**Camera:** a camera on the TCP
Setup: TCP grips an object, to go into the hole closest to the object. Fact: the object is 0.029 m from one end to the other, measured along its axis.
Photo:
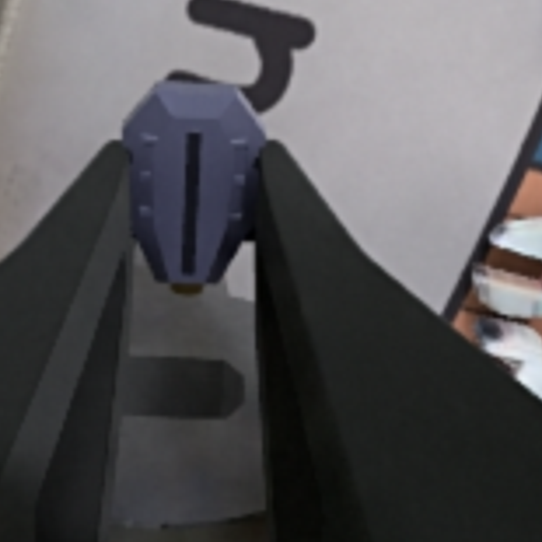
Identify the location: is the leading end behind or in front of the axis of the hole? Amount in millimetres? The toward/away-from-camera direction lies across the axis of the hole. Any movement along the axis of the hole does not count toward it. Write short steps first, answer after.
Leading end at (186, 286), hole at (168, 385)
Gap along the axis ≈ 19.0 mm
Pushed straight in, it lands at (181, 397)
Its miss has a component of 10.6 px toward the viewer
Scale that way ≈ 3.99 px/mm
Offset = 10.6 / 3.99 = 2.7 mm
Answer: 2.7 mm in front
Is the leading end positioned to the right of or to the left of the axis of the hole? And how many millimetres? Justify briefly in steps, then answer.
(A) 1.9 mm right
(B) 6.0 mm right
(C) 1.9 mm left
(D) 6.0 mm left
Leading end at (186, 286), hole at (168, 385)
Gap along the axis ≈ 19.0 mm
Pushed straight in, it lands at (181, 397)
Its miss has a component of 13.3 px to the right
Scale that way ≈ 6.89 px/mm
Offset = 13.3 / 6.89 = 1.9 mm
Answer: A
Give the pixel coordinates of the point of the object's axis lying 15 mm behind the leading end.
(191, 187)
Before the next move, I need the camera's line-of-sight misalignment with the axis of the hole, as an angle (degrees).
54
